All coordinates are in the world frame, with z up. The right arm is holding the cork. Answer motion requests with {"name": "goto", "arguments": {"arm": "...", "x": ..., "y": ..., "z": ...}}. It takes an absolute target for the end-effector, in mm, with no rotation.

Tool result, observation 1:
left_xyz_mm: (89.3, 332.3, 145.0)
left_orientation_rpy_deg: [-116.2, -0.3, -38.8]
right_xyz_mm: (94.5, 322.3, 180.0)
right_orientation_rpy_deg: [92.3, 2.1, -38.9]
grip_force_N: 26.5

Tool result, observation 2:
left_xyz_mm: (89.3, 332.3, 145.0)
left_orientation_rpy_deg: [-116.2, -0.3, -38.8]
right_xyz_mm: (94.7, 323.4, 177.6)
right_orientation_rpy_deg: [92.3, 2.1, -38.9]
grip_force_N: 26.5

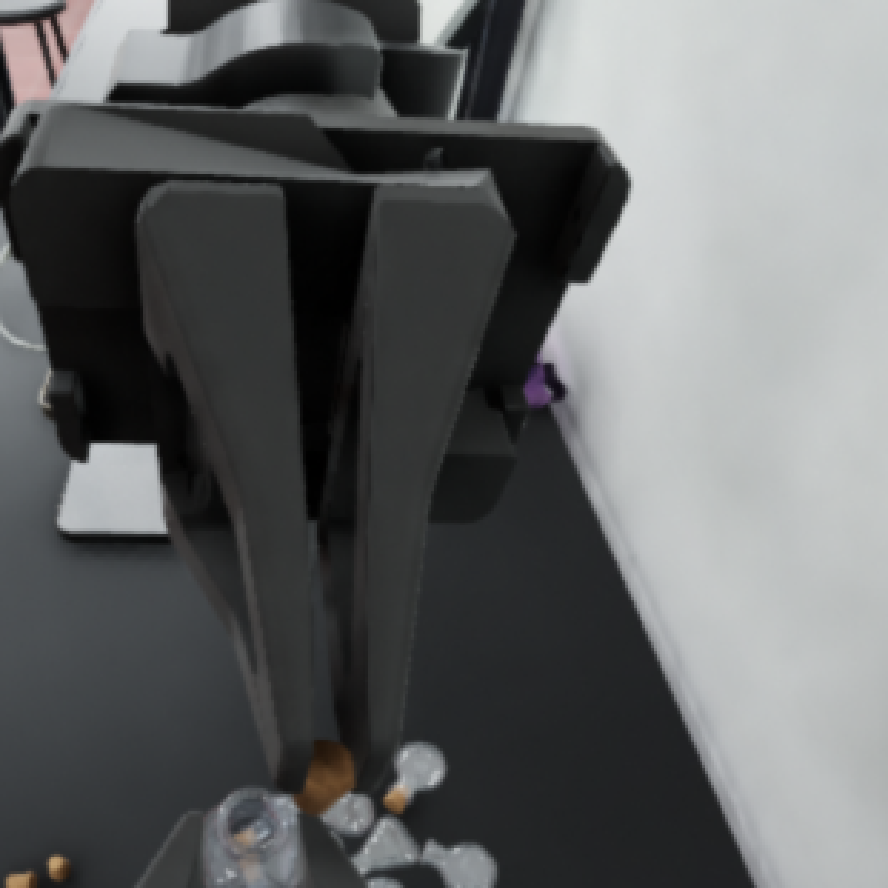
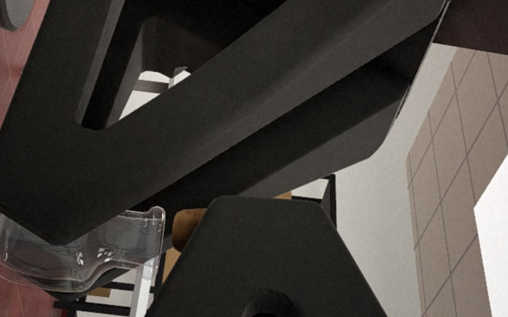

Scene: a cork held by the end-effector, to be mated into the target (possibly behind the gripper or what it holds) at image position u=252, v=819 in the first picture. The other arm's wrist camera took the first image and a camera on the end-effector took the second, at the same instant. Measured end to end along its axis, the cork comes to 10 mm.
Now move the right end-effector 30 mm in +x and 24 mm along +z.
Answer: {"name": "goto", "arguments": {"arm": "right", "x": 124.7, "y": 323.4, "z": 201.6}}
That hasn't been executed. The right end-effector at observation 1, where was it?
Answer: (94.5, 322.3, 180.0)
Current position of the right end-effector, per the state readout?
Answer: (94.7, 323.4, 177.6)
